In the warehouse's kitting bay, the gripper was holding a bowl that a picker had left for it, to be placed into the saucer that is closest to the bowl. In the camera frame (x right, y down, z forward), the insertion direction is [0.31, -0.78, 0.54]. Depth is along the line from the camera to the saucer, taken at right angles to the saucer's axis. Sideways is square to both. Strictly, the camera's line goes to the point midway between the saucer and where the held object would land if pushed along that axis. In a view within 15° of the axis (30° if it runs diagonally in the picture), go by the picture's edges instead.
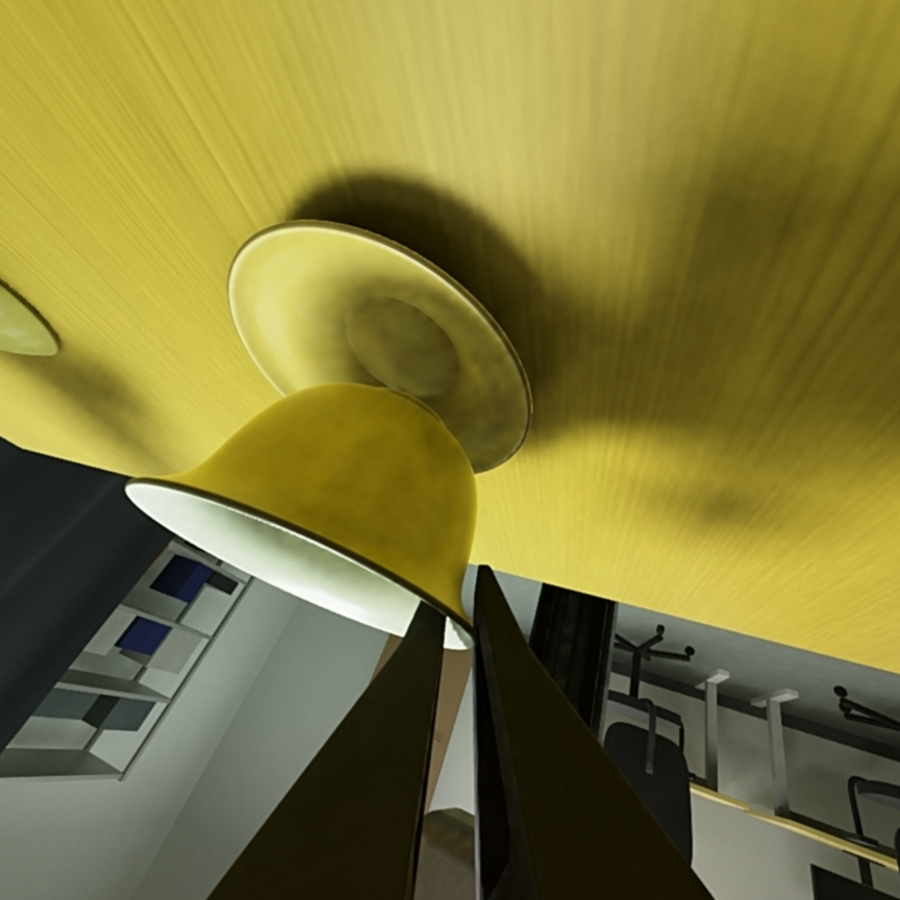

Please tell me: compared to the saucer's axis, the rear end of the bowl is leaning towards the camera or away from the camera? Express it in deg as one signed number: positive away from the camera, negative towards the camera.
1
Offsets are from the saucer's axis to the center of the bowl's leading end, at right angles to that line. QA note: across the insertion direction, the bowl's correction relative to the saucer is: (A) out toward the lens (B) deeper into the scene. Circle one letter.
A
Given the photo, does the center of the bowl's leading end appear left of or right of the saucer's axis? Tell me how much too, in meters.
Right, 0.012 m
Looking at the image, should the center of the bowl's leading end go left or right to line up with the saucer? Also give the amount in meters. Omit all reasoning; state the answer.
Left, 0.012 m
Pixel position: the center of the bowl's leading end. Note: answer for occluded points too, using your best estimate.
(402, 422)
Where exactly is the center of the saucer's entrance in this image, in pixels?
(379, 386)
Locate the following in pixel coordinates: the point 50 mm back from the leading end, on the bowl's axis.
(325, 561)
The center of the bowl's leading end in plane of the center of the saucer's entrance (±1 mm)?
Yes
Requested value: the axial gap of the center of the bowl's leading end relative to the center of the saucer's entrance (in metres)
0.001 m
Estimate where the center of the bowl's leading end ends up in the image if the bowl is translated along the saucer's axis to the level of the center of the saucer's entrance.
(403, 421)
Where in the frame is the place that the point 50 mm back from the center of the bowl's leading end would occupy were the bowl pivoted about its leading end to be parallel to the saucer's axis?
(325, 561)
